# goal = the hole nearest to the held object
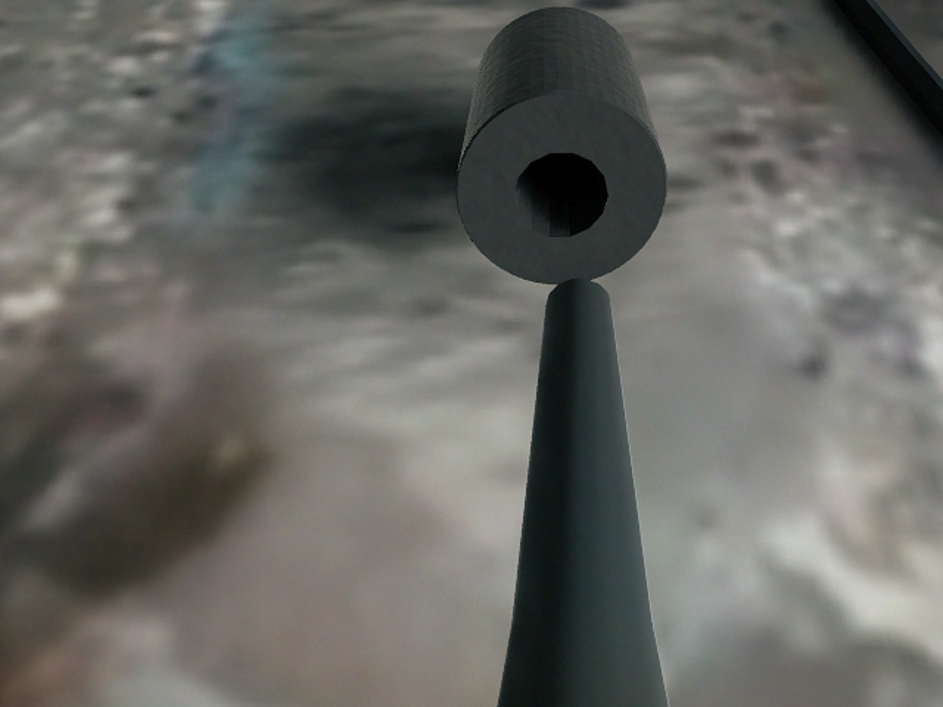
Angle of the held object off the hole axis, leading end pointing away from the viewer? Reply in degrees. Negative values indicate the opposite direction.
-4
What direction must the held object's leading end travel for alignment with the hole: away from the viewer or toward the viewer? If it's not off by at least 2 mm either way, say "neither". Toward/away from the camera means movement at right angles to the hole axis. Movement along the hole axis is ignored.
neither
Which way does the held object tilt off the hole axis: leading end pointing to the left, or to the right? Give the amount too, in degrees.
right, 2°
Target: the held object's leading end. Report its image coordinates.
[578, 305]
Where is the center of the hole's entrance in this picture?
[560, 196]
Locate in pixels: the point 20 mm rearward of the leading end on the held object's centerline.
[579, 426]
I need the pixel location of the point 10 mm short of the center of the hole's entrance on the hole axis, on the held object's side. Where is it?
[562, 228]
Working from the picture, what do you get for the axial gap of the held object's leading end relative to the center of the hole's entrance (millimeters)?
28.4 mm
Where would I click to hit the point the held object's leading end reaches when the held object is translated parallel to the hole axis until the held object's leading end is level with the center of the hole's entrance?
[571, 198]
